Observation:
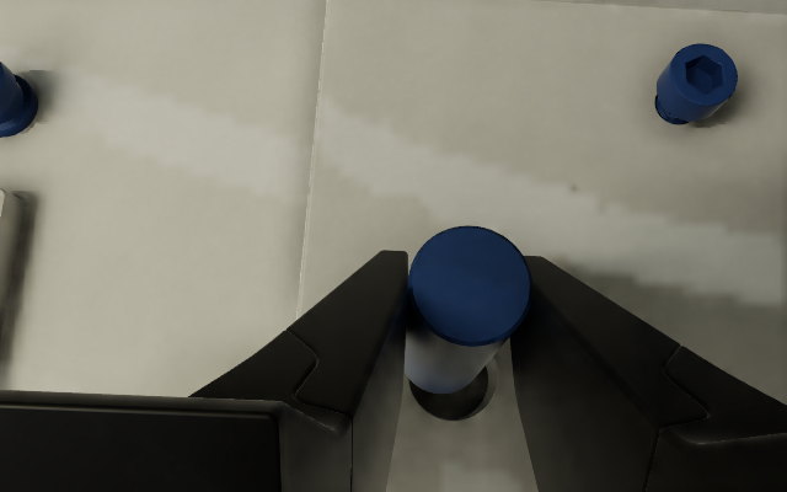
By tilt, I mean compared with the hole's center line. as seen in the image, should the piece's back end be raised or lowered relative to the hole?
it should be lowered.
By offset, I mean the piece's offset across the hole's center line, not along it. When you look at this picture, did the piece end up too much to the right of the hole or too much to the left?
left
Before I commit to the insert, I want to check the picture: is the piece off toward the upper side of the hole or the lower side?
It's off toward the upper side in the picture.
